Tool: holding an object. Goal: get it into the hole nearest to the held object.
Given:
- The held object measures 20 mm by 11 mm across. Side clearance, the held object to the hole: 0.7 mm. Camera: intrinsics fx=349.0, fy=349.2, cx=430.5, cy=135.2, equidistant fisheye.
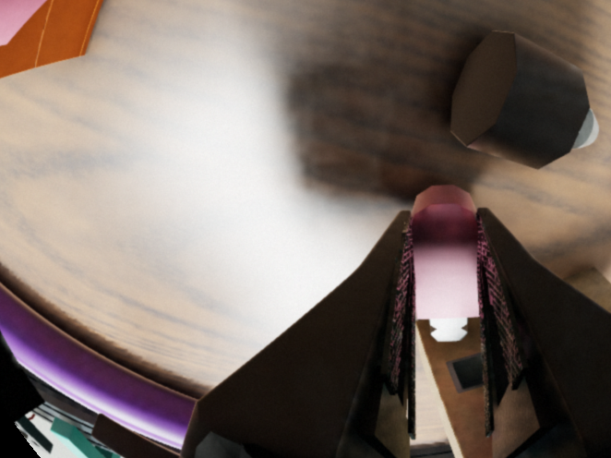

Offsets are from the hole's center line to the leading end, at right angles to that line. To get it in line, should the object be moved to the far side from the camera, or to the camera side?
To the camera side, 7.4 mm.
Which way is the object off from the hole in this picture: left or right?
left
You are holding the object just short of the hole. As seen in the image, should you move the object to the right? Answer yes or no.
Yes
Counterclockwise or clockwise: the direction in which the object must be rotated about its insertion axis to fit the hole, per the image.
counterclockwise
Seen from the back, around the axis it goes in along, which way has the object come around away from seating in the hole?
Clockwise
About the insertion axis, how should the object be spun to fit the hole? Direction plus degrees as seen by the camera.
CCW 16°
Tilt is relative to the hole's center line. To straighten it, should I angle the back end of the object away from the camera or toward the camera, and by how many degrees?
Toward the camera, 2 degrees
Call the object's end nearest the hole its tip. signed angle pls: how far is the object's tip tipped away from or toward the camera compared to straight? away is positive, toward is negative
-2°
